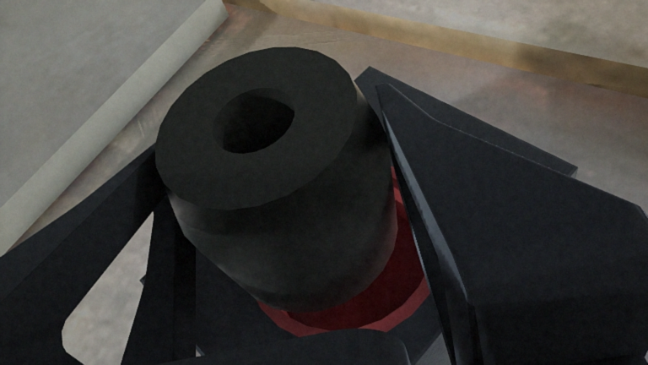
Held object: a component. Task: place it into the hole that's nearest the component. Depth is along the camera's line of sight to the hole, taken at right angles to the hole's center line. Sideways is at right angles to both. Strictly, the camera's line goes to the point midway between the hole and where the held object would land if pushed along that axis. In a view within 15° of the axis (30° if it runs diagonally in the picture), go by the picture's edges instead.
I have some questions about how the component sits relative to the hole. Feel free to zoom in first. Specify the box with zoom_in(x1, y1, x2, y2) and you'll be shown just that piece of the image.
zoom_in(160, 15, 510, 365)
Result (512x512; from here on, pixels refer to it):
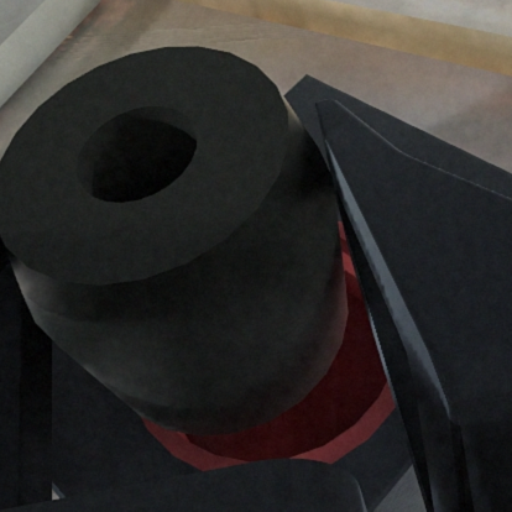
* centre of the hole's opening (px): (265, 331)
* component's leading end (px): (221, 314)
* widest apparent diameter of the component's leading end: 256 px
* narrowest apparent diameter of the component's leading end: 213 px
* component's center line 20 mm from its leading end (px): (190, 255)
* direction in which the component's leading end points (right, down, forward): [0.24, 0.57, 0.79]
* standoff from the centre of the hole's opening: 9 mm
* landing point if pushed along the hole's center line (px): (233, 336)
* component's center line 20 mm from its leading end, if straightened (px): (189, 256)

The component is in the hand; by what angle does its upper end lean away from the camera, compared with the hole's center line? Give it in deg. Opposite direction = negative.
0.7
